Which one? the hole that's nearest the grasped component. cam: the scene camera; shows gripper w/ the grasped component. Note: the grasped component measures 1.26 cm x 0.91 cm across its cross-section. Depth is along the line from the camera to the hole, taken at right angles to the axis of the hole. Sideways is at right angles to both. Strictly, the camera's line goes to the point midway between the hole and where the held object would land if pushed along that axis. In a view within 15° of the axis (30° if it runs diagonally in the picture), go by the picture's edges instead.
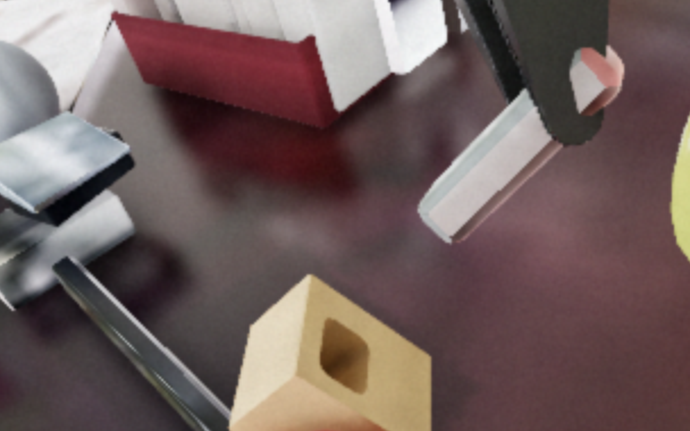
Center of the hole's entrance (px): (345, 355)
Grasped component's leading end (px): (439, 219)
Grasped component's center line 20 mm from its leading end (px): (525, 134)
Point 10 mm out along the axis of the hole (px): (381, 327)
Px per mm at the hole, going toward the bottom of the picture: 5.4
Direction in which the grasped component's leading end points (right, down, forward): [-0.62, 0.54, 0.57]
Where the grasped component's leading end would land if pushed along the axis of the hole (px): (325, 315)

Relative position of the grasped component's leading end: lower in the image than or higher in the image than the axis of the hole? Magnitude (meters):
0.008 m higher

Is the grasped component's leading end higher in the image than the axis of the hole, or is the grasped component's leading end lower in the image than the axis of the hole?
Higher

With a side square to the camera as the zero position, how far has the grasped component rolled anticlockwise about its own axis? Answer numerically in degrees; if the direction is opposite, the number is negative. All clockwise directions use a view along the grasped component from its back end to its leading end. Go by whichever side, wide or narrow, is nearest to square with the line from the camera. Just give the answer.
6

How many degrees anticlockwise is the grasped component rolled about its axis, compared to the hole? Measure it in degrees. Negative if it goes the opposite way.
-19

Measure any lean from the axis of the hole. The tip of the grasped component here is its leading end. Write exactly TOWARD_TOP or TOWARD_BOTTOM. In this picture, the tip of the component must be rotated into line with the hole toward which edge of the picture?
TOWARD_TOP
